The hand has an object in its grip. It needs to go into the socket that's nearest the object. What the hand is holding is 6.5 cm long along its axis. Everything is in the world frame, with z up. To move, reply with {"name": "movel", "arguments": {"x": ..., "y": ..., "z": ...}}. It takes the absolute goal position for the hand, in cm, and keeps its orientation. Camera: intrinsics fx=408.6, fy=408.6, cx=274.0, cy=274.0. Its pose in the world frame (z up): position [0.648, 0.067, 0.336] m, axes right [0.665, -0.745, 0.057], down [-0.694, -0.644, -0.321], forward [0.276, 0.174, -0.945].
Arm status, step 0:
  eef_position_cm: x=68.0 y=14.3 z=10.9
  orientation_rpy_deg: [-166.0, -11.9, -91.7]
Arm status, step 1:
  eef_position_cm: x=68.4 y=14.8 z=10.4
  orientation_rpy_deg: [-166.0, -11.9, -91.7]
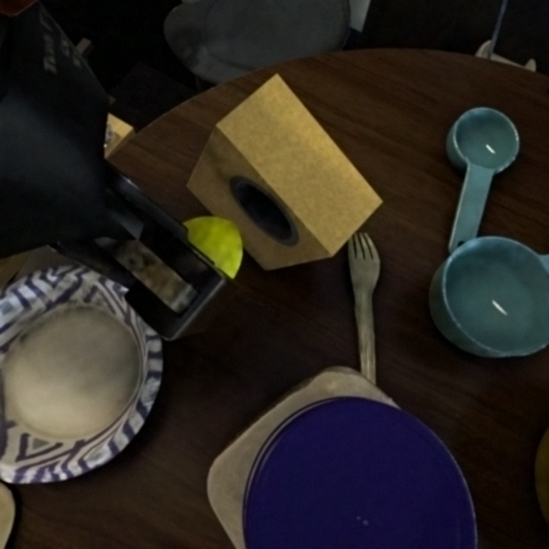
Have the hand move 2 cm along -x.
{"name": "movel", "arguments": {"x": 66.4, "y": 14.8, "z": 10.4}}
